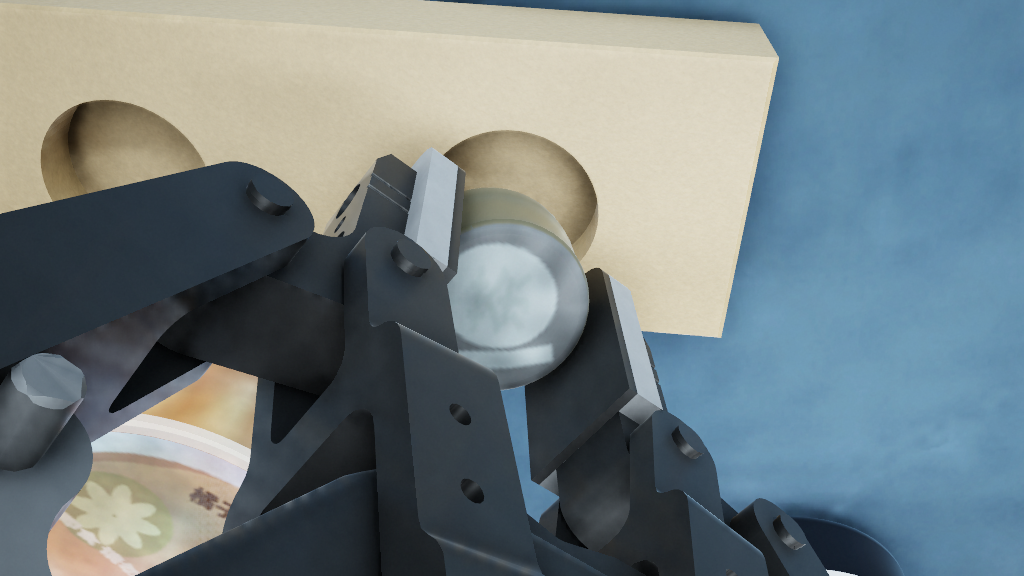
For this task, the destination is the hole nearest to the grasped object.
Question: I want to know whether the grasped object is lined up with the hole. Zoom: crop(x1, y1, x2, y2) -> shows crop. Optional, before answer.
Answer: crop(280, 10, 700, 430)
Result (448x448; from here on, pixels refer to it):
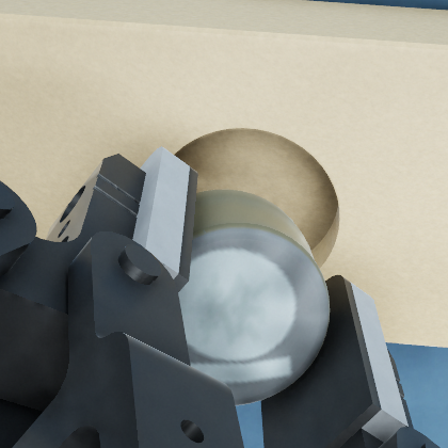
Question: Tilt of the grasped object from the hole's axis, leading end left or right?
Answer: Left
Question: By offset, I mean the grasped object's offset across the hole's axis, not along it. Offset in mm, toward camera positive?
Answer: -1.0 mm
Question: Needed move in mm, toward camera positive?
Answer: 1.0 mm
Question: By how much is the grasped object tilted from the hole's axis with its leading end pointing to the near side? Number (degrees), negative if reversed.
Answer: -12
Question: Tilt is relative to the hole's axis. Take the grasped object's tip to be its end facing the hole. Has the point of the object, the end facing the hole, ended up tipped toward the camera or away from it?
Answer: Away from it
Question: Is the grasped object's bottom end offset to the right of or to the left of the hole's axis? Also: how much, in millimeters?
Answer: Left, 2.2 mm
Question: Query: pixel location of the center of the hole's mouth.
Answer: (244,217)
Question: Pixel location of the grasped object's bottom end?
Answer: (219,279)
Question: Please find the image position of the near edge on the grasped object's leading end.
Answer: (233,189)
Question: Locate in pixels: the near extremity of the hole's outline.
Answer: (261,130)
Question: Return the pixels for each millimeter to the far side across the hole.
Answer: 4.9
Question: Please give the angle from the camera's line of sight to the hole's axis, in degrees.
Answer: 27°
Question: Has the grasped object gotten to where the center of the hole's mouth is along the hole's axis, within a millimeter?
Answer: No
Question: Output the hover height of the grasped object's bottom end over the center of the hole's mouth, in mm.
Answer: 21.7 mm
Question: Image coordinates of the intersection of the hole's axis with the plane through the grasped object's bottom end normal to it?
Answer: (233,277)
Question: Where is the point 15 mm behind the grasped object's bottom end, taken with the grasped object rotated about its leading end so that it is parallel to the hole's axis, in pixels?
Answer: (209,329)
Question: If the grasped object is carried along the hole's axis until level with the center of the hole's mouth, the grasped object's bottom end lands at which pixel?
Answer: (232,220)
